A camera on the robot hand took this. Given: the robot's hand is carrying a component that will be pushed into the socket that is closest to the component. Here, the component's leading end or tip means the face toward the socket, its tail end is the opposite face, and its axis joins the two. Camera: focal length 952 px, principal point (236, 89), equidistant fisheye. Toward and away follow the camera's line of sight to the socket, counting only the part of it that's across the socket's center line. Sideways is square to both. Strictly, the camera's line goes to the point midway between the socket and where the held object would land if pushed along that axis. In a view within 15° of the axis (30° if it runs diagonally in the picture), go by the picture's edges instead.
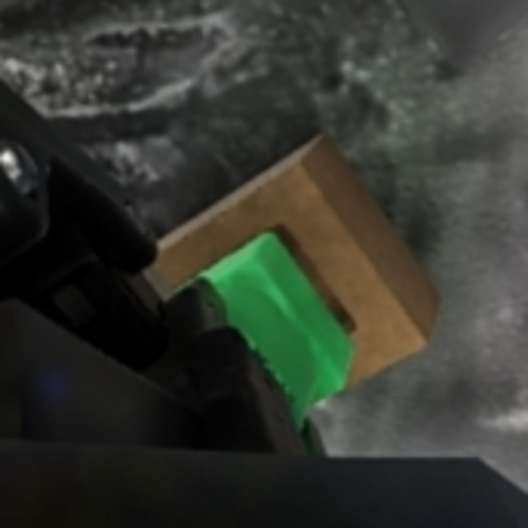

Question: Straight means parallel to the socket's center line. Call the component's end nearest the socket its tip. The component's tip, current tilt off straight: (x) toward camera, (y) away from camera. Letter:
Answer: y

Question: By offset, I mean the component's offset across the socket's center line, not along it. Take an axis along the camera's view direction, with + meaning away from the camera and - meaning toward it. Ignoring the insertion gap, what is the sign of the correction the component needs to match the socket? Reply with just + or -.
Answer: +

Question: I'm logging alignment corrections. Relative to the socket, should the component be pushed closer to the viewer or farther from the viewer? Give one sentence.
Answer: It should be pushed farther from the viewer.

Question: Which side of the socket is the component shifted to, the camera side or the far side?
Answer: The camera side, 9.9 mm.

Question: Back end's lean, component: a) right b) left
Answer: a

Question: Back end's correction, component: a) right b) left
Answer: b
